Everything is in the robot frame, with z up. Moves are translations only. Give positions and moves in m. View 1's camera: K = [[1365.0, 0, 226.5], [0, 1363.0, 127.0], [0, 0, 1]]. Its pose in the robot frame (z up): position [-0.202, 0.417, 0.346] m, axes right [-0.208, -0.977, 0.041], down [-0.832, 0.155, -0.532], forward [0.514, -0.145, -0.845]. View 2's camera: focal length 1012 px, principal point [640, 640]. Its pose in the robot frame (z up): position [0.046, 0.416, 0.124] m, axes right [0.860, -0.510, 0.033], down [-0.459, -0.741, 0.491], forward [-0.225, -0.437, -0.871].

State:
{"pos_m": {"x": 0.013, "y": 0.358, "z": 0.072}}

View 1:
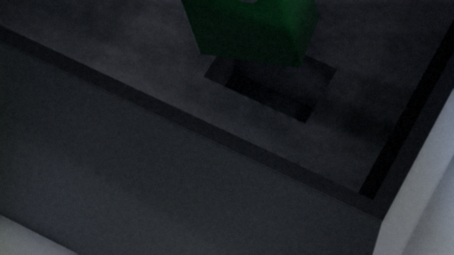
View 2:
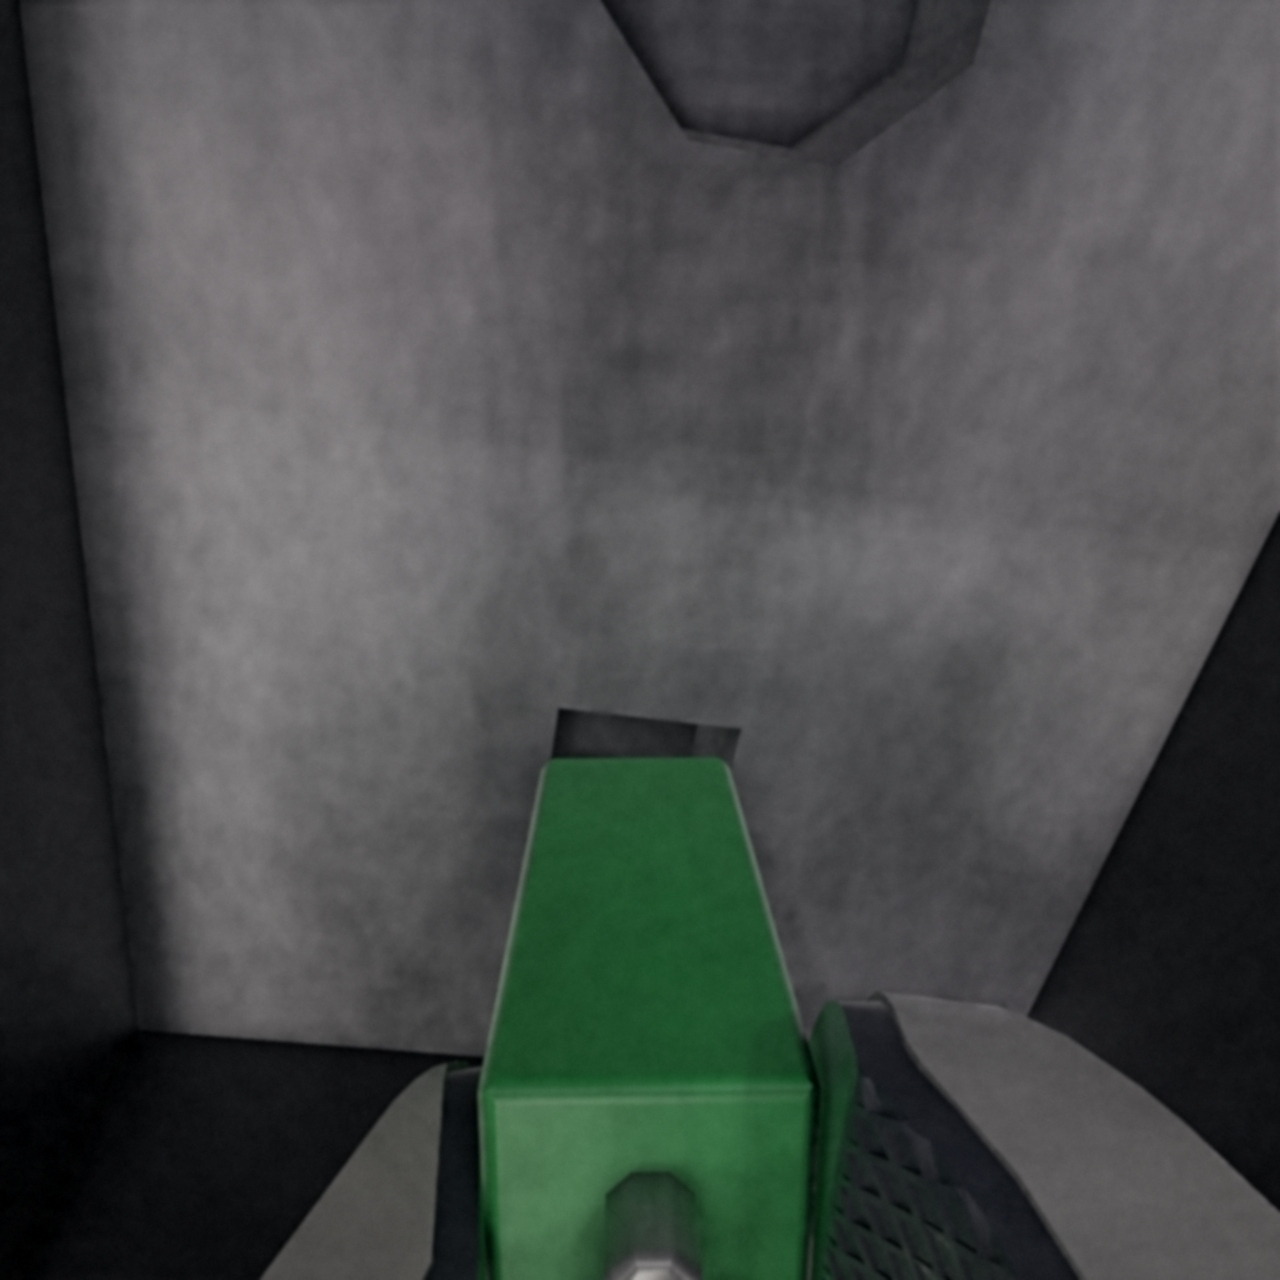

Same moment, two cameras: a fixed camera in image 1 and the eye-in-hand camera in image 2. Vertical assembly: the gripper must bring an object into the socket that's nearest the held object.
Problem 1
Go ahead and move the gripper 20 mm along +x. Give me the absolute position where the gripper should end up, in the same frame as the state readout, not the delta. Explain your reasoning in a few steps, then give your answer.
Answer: Now at {"x": 0.013, "y": 0.358, "z": 0.072}
Move by {"x": 0.020, "y": 0.000, "z": 0.000}
x: 0.013 + 0.020 = 0.033
y: 0.358 + 0.000 = 0.358
z: 0.072 + 0.000 = 0.072
Final answer: {"x": 0.033, "y": 0.358, "z": 0.072}

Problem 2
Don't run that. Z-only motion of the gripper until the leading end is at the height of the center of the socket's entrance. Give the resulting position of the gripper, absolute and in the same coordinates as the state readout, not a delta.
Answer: {"x": 0.013, "y": 0.358, "z": 0.057}
